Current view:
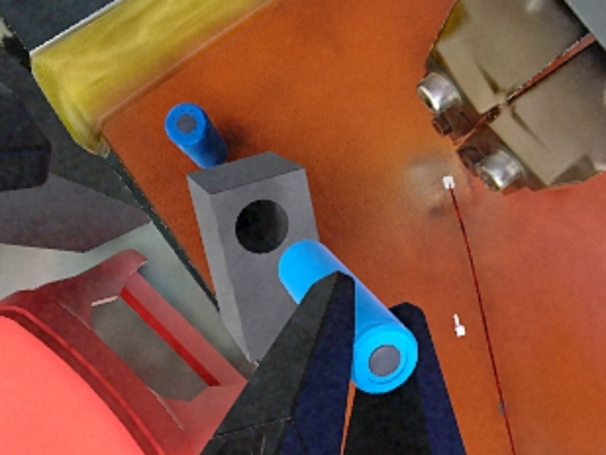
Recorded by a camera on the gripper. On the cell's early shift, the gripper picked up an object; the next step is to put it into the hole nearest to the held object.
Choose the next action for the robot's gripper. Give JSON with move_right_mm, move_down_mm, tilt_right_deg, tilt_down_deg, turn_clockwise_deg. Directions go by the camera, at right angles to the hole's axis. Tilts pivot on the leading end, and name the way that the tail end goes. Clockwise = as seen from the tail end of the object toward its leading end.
{"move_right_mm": -4.0, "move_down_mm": -4.9, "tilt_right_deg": 3, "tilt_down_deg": -3, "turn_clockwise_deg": 0}

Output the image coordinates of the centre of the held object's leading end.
[304, 265]

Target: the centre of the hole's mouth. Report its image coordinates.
[262, 226]

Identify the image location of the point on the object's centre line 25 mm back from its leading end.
[338, 305]

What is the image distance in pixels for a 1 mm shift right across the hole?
3.4

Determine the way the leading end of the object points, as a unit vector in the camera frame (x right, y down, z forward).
[-0.31, -0.24, 0.92]

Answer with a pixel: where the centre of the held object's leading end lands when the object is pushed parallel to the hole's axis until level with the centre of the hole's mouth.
[276, 241]

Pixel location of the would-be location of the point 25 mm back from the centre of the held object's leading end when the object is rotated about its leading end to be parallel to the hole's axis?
[345, 298]
